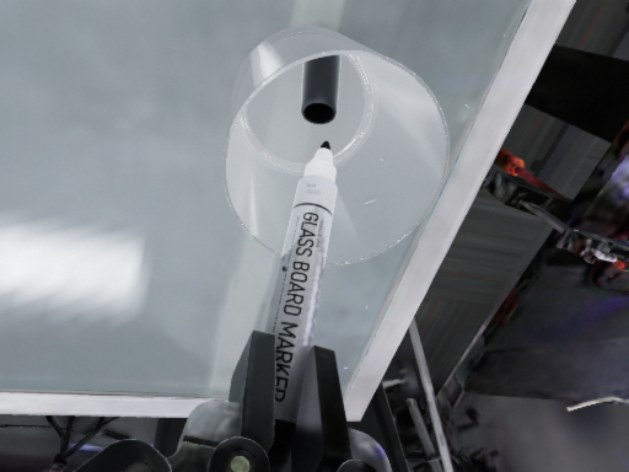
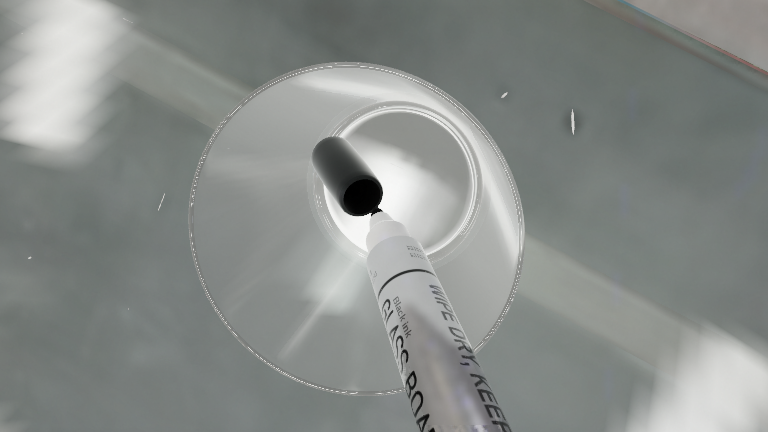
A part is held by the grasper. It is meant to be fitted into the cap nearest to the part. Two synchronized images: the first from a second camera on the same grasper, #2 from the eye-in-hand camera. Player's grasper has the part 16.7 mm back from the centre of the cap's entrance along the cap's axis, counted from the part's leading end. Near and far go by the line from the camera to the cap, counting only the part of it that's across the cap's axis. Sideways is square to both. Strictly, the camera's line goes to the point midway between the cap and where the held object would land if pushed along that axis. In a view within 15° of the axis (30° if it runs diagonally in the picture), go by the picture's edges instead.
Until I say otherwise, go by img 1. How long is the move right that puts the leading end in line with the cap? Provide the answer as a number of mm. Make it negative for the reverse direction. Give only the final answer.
-4.1
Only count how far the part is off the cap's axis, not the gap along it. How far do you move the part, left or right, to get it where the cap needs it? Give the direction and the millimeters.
4.1 mm left
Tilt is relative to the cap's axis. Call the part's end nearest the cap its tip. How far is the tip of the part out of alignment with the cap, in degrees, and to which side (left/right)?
6 degrees, right
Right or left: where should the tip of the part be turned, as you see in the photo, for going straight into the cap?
left
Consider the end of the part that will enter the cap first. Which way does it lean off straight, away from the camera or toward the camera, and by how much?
Away from the camera, 6°
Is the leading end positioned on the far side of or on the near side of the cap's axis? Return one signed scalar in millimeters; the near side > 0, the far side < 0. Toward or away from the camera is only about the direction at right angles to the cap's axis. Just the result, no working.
2.4
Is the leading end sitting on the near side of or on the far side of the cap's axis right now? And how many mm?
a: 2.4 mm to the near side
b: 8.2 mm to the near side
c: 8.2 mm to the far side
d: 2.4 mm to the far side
a
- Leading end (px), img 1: (326, 141)
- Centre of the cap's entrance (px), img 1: (318, 113)
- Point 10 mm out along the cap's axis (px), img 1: (317, 131)
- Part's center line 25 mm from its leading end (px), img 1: (317, 189)
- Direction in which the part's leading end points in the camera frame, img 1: [0.16, -0.86, 0.49]
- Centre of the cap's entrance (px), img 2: (362, 197)
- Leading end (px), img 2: (375, 208)
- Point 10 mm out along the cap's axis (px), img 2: (372, 210)
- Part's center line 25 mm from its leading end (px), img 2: (396, 261)
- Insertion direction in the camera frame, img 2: [-0.36, -0.48, 0.80]
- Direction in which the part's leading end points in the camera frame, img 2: [-0.24, -0.56, 0.79]
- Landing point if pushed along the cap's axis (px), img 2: (357, 185)
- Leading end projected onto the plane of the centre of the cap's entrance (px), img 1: (328, 110)
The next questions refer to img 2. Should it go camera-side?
No.
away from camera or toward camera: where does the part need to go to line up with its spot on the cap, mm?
away from camera, 4.6 mm
